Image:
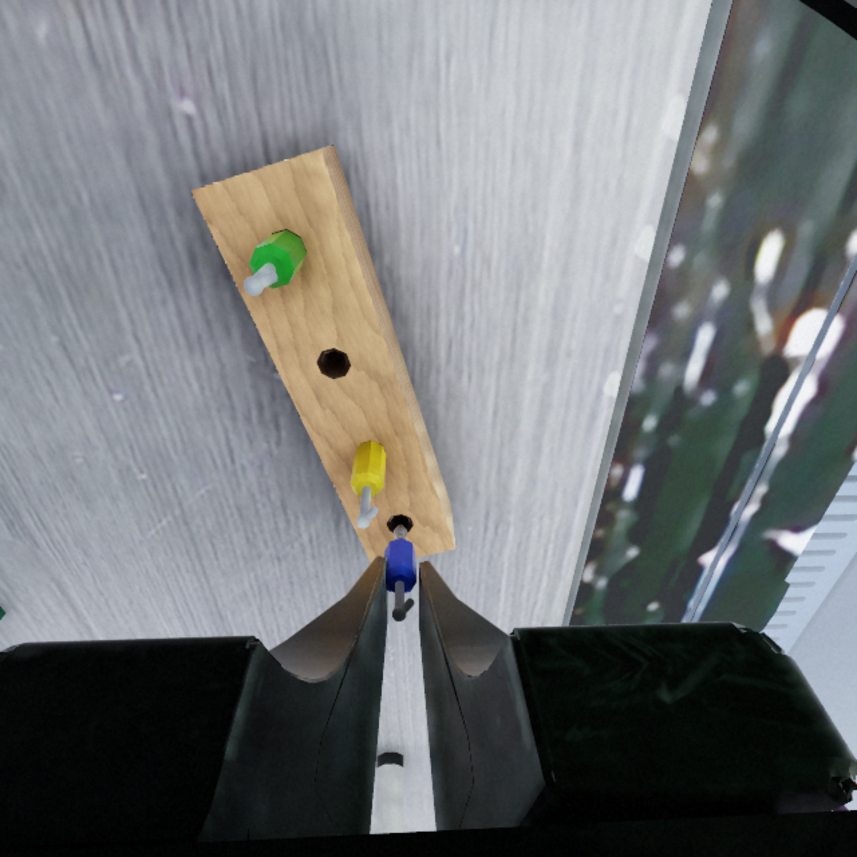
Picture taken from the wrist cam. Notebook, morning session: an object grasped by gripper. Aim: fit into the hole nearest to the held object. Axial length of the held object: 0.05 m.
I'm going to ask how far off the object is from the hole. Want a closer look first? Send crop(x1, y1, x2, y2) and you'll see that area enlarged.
crop(340, 470, 480, 610)
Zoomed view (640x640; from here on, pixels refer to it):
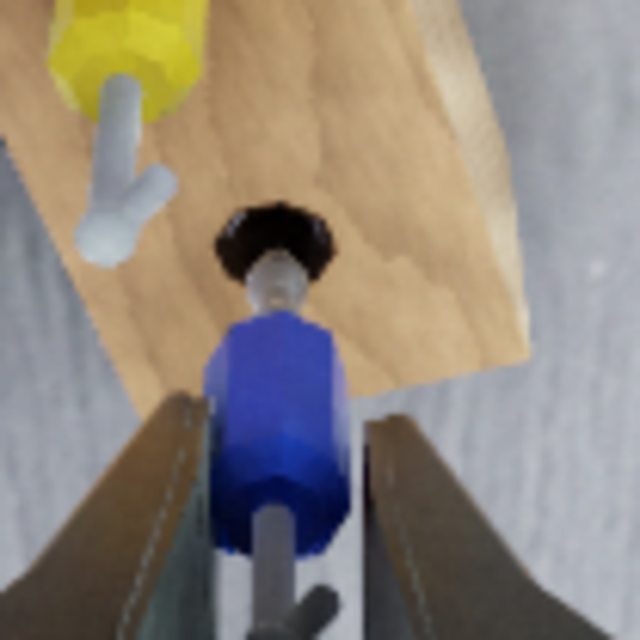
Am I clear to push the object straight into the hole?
No. Tilt the object's back end 16.7 degrees farther from the camera, pivoting on its leading end. Then push it straight in.
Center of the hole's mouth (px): (275, 248)
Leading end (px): (278, 257)
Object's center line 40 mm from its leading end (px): (273, 570)
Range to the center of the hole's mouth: 17.3 cm
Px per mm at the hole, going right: 13.1
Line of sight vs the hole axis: 43.5 degrees
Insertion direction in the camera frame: [-0.04, -0.53, 0.84]
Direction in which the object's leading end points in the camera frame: [-0.05, -0.27, 0.96]
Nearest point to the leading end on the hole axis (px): (275, 257)
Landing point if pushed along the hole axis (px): (278, 247)
